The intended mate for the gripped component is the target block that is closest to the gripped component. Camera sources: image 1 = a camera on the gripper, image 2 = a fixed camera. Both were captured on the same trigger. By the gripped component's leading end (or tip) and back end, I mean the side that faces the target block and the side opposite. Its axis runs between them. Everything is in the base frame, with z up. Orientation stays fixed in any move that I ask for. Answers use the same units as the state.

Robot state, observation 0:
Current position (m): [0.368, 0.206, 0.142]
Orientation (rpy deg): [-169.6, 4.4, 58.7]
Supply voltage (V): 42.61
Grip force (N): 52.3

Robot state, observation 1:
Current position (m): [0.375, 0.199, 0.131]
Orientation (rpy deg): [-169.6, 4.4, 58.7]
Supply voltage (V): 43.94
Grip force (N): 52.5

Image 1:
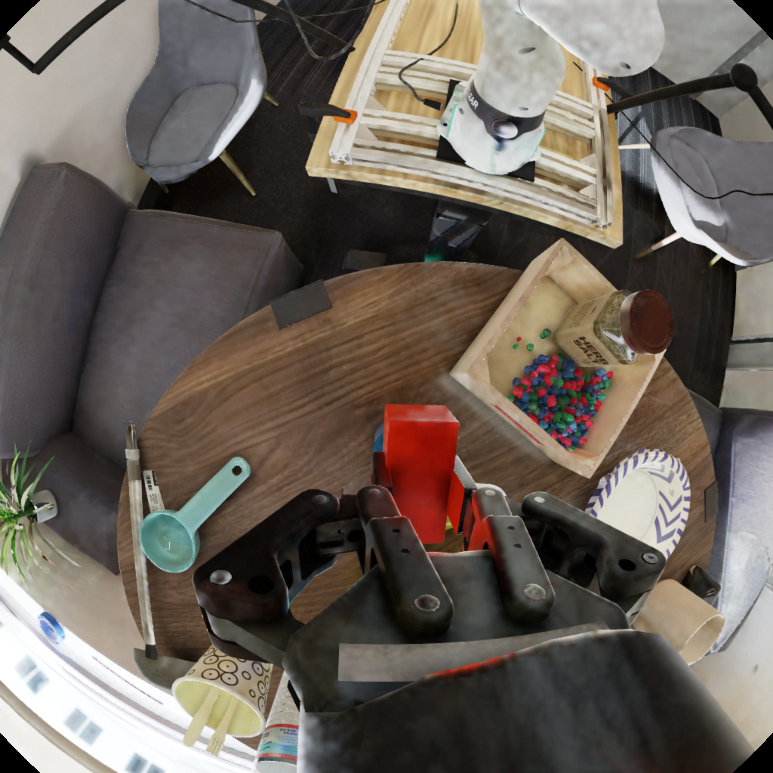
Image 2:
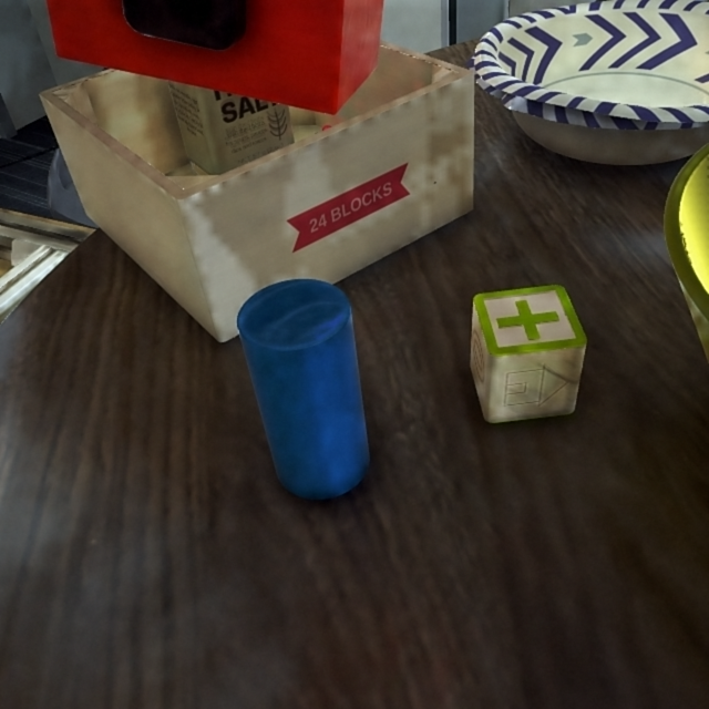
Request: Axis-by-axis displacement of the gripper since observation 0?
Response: [0.007, -0.007, -0.011]
